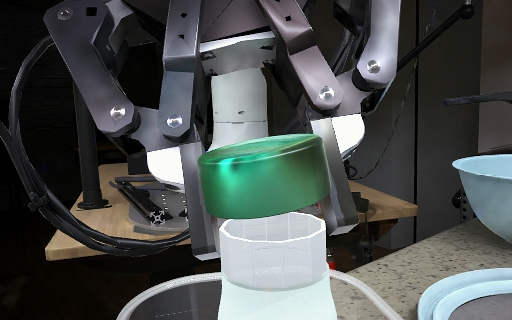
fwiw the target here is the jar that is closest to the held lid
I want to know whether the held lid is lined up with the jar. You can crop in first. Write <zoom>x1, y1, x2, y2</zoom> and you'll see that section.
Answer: <zoom>160, 120, 360, 320</zoom>
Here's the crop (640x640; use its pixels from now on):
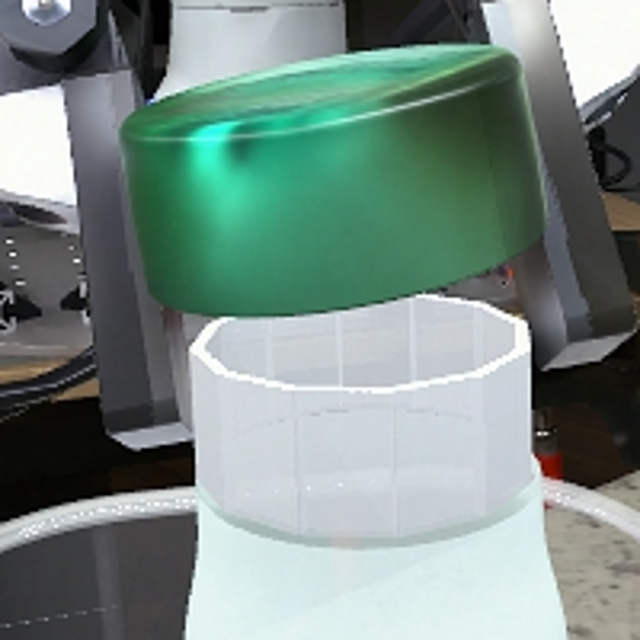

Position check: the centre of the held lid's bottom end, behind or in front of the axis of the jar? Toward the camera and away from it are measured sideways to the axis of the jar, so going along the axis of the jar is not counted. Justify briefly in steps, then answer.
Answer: Lower end at (345, 249), jar at (361, 336)
Gap along the axis ≈ 10.4 mm
Pushed straight on, it lands at (349, 347)
Its miss has a component of 10.9 px toward the viewer
Scale that way ≈ 2.84 px/mm
Offset = 10.9 / 2.84 = 3.8 mm
Answer: in front

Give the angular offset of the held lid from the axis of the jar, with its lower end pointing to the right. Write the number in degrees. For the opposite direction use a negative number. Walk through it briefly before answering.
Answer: Lower end at (345, 249)
10 mm back along its center line: (329, 154)
If it were straight, that would be at (342, 152)
The difference has a component of 13.1 px to the left
At about 9.89 px/mm, that's 13.1 / 9.89 = 1.3 mm
Its rear end leans asin(1.3 / 10) = 7° that way, so its lower end points to the right
Answer: +7

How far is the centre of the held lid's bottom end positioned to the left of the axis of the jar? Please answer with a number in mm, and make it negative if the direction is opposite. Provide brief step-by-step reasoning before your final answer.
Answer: Lower end at (345, 249), jar at (361, 336)
Gap along the axis ≈ 10.4 mm
Pushed straight on, it lands at (349, 347)
Its miss has a component of 12.1 px to the left
Scale that way ≈ 9.55 px/mm
Offset = 12.1 / 9.55 = 1.3 mm
Answer: +1.3
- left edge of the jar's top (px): (192, 341)
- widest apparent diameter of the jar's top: 337 px
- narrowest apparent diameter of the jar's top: 100 px
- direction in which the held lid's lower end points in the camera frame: [0.17, 0.97, 0.16]
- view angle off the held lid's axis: 75°
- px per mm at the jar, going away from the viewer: 2.8
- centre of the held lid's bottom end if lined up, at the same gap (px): (357, 240)
